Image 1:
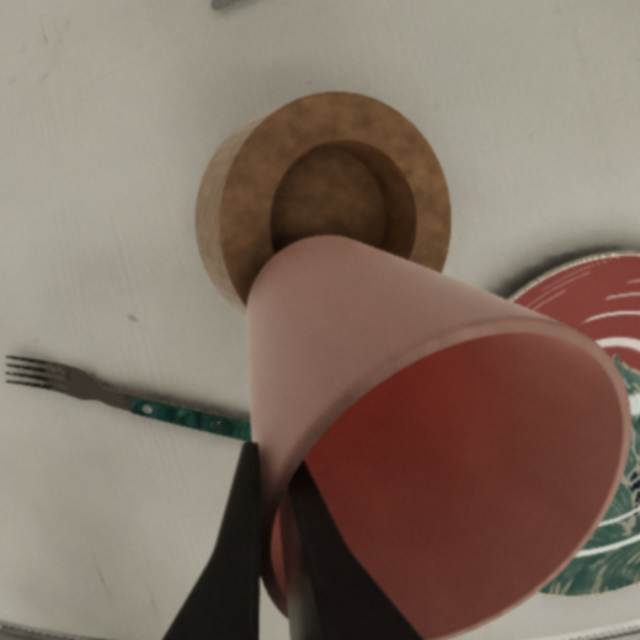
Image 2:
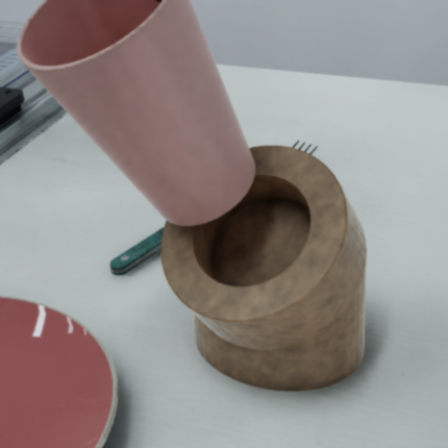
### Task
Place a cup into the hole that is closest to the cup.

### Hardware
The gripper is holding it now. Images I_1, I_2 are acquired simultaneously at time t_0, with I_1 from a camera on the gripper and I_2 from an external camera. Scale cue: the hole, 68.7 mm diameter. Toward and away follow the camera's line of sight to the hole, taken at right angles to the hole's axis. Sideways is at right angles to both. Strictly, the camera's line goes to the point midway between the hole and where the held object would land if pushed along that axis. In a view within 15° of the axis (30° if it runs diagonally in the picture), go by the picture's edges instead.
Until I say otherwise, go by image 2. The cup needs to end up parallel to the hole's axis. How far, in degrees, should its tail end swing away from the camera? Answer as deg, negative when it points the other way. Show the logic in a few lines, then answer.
If it were straight, the cup would be seen about 39° from end-on
It's seen about 52° from end-on
Its tail end leans 52 - 39 = 13° further from the camera, so its leading end points nearer to the camera
Answer: -13

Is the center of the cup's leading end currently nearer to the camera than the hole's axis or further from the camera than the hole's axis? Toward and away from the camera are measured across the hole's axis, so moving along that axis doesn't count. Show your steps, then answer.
Image 2: leading end at (206, 186), hole at (250, 229)
Image 1: leading end at (322, 309), hole at (348, 223)
Let g be the gap along the axis, d the offset away from image 2's camera, and s the offset to the right in image 2
s ≈ -4.5 mm
In image 2 it looks 34.1 mm out along the axis: 0.57 g + 0.82 d + 0.01 s = 34.1
In image 1 it looks -7.1 mm out along the axis: 0.47 g - 0.39 d - 0.79 s = -7.1
Solving: g = 7.5 mm, d = 36.4 mm
Answer: Further
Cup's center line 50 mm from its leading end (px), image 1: (360, 363)
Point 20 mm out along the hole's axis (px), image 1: (373, 225)
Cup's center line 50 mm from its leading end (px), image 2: (167, 123)
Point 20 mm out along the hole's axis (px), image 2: (237, 212)
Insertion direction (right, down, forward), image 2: [0.38, 0.46, 0.80]
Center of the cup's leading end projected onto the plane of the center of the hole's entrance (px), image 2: (211, 192)
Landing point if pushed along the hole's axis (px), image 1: (314, 306)

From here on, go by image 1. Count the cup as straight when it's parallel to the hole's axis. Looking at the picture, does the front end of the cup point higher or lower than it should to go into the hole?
higher

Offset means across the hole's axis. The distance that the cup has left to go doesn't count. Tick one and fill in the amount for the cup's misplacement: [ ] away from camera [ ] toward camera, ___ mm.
Toward camera, 6.4 mm
